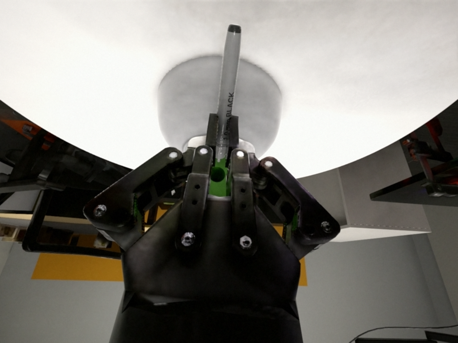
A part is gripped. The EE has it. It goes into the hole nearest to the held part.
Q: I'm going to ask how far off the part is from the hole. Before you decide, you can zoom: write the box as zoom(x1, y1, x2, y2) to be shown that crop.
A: zoom(160, 100, 260, 200)
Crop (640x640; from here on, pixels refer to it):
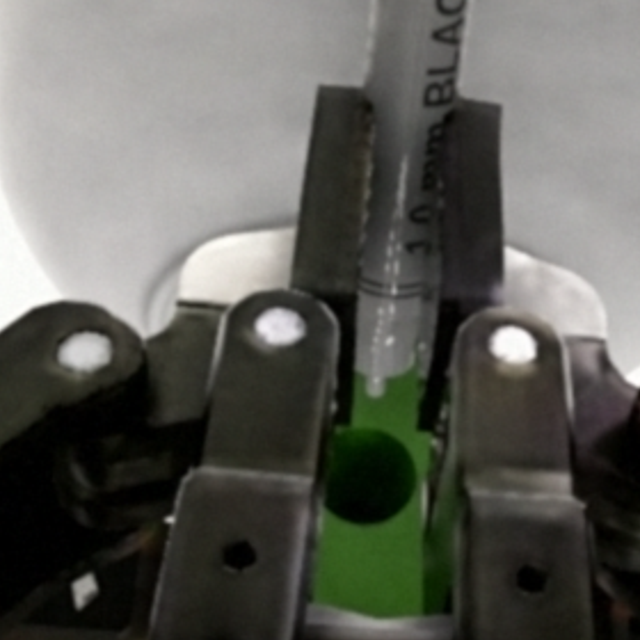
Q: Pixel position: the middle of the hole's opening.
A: (364, 475)
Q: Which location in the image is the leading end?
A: (374, 395)
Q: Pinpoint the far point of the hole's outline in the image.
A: (370, 428)
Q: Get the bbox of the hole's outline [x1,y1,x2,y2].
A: [312, 428, 416, 524]
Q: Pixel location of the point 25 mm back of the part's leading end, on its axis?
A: (393, 241)
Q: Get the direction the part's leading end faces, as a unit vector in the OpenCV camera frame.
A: [-0.13, 0.78, 0.62]
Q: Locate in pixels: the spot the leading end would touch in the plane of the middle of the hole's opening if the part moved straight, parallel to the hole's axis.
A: (364, 475)
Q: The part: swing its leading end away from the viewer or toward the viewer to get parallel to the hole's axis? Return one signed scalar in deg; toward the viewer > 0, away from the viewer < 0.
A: -28
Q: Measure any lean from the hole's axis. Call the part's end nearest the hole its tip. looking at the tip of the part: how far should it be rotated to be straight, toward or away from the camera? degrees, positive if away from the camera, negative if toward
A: +28°
